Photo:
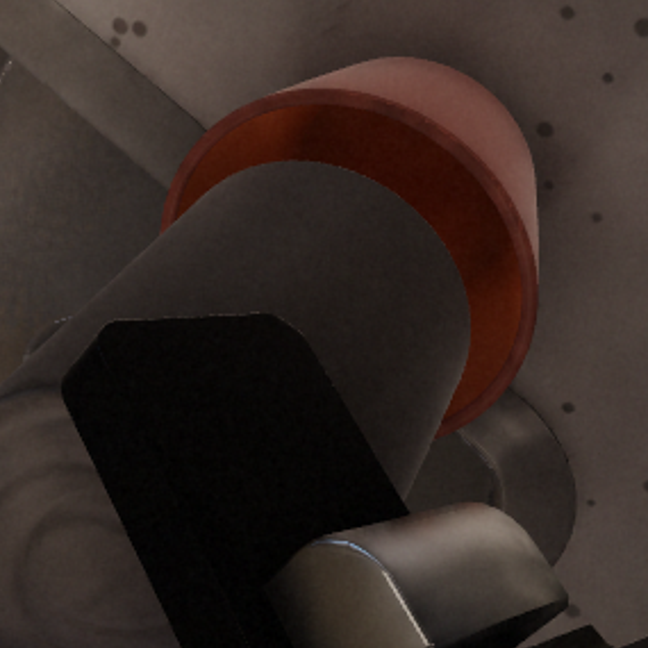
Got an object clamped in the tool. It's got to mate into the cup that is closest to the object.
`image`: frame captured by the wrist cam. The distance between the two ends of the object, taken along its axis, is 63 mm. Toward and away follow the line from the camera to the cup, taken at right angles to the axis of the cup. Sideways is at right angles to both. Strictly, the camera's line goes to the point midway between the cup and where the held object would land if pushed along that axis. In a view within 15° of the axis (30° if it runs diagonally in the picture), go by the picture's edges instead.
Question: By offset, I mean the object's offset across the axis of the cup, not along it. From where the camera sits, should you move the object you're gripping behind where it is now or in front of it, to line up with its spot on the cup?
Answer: Behind
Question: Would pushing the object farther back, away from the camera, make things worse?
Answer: No
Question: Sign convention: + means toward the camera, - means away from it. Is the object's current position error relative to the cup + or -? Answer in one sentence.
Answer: The error is +.
